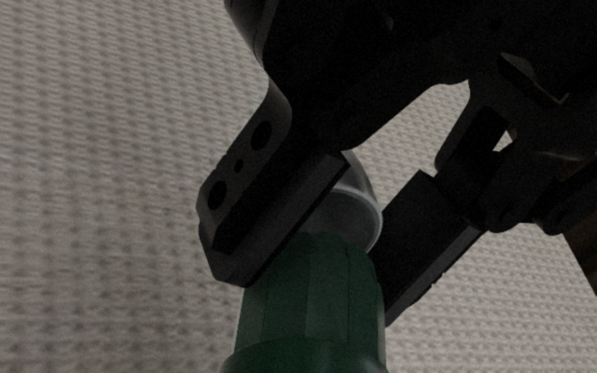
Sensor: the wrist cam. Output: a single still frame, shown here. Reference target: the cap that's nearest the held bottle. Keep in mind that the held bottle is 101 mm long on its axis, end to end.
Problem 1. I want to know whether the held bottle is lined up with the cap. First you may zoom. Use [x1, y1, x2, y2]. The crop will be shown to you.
[190, 93, 470, 373]
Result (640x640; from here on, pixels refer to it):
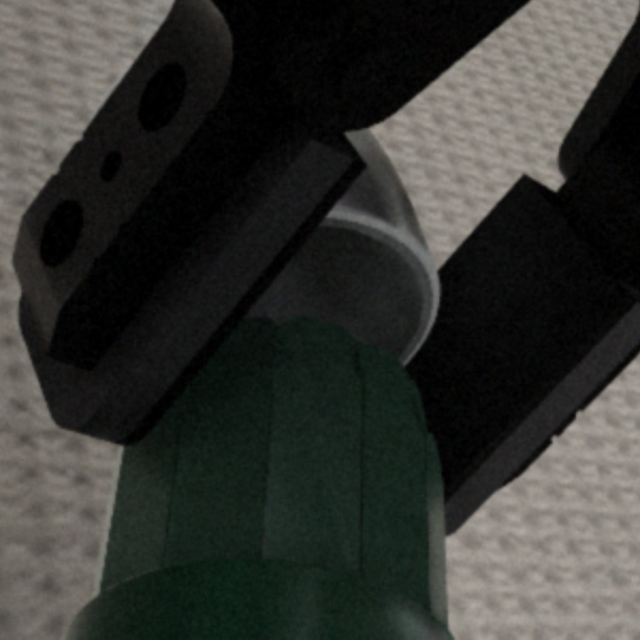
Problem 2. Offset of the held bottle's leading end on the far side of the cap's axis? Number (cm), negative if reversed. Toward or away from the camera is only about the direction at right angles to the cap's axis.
0.33
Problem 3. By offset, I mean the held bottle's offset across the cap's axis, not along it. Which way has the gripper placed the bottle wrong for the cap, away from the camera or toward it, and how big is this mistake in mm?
Away from the camera, 3.3 mm.
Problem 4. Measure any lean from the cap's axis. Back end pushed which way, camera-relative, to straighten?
Away from the camera.
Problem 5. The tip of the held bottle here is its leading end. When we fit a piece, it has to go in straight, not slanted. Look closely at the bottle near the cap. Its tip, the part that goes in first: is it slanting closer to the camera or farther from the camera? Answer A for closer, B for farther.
B
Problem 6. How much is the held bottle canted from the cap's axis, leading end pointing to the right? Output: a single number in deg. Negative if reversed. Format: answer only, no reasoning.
14
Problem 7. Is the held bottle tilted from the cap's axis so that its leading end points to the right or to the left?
right
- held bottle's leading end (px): [281, 410]
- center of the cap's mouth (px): [266, 333]
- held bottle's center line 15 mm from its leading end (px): [273, 527]
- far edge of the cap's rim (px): [289, 420]
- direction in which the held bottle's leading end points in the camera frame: [0.07, -0.67, 0.74]
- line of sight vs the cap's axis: 54°
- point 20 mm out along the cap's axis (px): [308, 492]
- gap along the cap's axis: 0.77 cm
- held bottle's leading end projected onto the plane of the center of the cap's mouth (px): [266, 352]
